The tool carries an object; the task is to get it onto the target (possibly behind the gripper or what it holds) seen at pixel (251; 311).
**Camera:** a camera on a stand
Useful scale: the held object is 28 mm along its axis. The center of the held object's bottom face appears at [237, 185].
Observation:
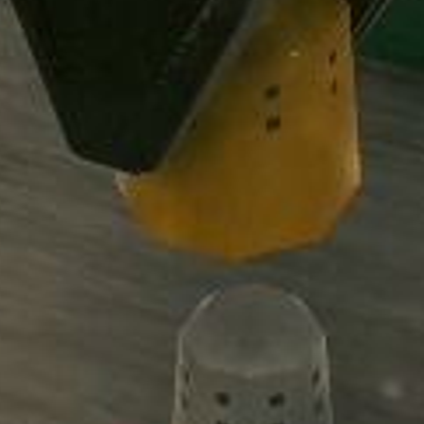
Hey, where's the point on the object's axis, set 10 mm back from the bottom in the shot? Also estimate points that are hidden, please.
[235, 113]
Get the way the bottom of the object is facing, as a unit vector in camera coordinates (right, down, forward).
[0.06, 0.79, 0.61]
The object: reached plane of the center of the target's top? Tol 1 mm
no
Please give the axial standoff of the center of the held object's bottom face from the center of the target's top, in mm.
18
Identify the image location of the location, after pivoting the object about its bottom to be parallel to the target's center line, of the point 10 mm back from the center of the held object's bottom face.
[237, 110]
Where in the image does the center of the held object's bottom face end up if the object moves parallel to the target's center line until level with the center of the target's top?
[239, 318]
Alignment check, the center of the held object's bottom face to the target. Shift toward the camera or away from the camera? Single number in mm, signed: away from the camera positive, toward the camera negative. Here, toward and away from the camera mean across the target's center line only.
1
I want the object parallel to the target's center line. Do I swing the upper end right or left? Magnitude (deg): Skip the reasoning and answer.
1° right
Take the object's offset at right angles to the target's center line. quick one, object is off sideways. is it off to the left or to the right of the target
to the left
